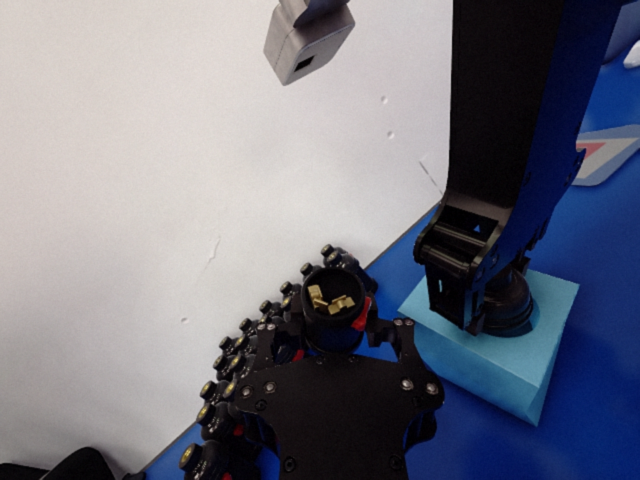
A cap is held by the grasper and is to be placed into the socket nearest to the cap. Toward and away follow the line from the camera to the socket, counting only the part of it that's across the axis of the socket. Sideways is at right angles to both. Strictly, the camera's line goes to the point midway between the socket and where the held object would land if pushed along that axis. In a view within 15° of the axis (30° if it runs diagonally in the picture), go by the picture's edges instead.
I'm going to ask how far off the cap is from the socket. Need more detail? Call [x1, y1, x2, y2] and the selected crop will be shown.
[410, 220, 590, 400]
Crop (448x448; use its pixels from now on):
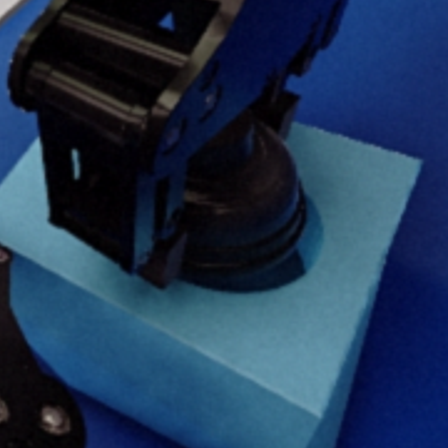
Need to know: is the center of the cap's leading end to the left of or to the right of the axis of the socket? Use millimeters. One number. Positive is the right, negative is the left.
-2.8
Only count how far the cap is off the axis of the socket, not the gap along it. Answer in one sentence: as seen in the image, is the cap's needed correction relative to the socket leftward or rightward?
Its needed correction is rightward.
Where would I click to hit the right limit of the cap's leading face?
[305, 225]
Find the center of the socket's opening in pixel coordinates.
[209, 210]
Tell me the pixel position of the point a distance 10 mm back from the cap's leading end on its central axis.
[196, 176]
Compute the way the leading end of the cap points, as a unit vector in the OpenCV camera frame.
[0.34, 0.76, 0.56]
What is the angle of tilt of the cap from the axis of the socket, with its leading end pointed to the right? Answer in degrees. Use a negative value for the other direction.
+4.7
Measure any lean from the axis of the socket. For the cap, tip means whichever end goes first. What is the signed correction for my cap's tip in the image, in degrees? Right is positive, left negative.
-4.7°
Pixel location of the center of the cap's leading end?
[196, 203]
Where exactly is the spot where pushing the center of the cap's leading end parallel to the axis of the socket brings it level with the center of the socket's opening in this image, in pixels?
[195, 207]
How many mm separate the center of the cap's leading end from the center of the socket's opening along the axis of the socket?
1.7 mm
